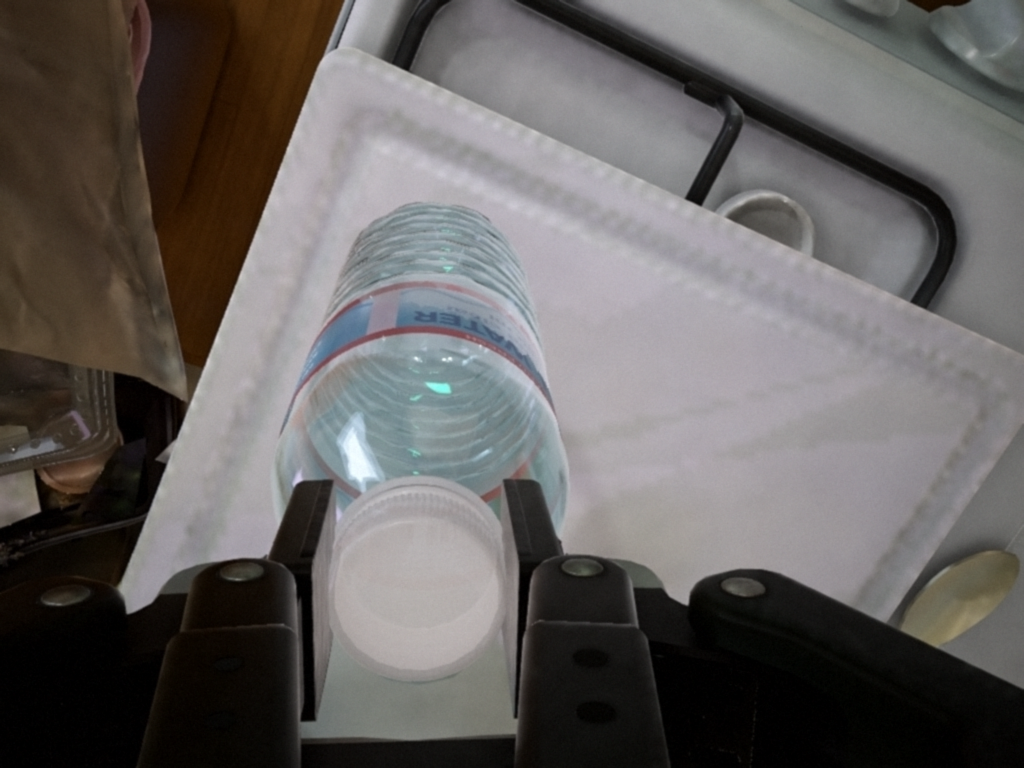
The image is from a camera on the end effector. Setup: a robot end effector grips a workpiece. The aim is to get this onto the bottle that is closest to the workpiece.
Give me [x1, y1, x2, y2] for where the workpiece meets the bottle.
[160, 228, 700, 768]
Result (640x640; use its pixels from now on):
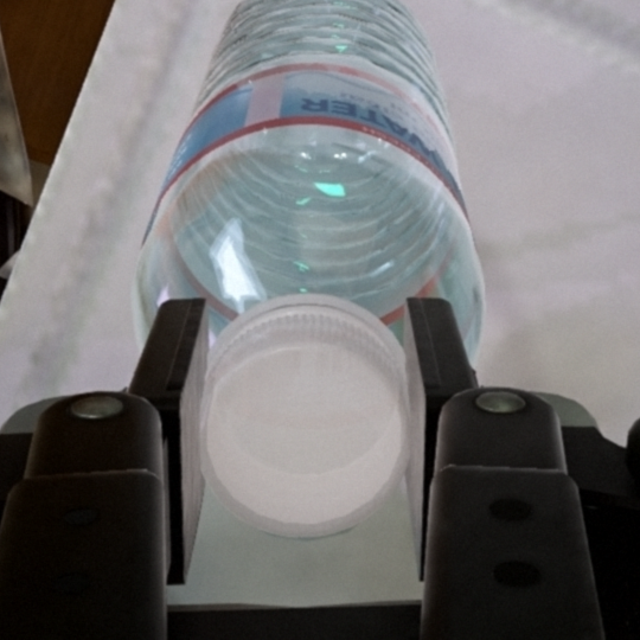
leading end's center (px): (306, 393)
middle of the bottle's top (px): (305, 471)
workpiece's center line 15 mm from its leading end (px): (304, 444)
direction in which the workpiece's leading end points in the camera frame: [-0.07, -0.25, 0.97]
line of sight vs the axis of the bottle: 35 degrees
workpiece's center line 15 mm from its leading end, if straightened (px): (304, 458)
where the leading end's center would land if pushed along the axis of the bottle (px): (307, 373)
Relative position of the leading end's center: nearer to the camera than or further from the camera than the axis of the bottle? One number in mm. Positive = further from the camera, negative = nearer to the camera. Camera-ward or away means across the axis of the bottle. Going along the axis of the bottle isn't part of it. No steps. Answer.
-16.1
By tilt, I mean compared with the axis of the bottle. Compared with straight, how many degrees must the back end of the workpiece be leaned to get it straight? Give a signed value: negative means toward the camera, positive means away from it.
+7°
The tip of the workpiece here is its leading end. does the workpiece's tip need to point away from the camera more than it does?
no
